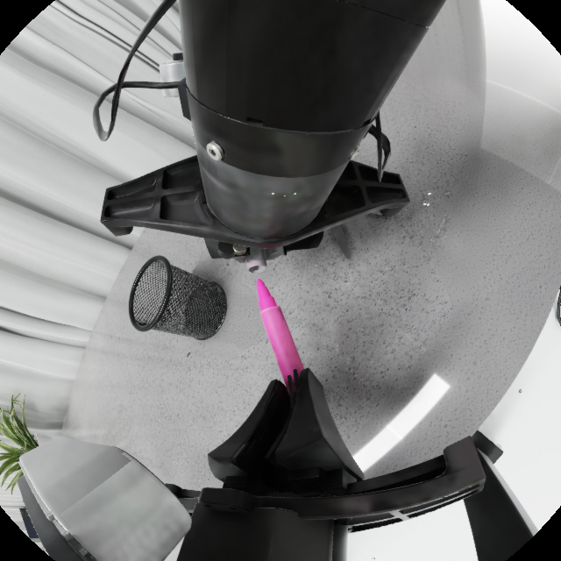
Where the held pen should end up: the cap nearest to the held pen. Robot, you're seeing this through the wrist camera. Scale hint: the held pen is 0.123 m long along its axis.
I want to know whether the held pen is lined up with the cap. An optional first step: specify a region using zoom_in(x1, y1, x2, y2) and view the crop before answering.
zoom_in(210, 240, 310, 340)
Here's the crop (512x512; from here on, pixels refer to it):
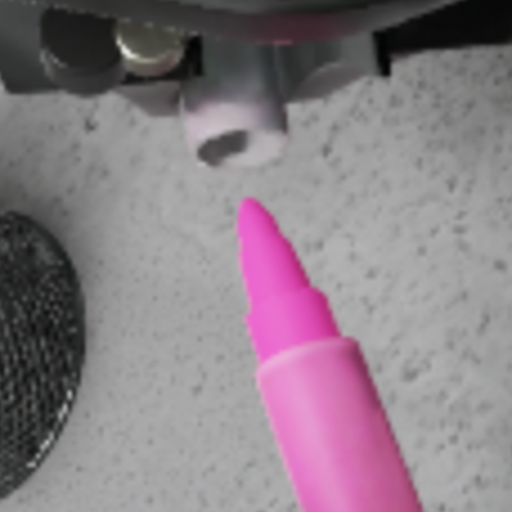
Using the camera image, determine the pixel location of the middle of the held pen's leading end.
x=246, y=199
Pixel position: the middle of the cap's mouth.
x=238, y=149
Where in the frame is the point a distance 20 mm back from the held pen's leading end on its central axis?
x=292, y=326
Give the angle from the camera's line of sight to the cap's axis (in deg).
65
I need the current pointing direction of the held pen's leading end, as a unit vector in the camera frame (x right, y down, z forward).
[-0.34, -0.87, 0.37]
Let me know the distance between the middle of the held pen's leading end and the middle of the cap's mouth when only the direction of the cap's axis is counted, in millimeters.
9.6
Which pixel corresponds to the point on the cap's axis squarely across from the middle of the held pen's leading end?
x=247, y=209
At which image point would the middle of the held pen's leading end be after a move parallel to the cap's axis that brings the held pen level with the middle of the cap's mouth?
x=238, y=138
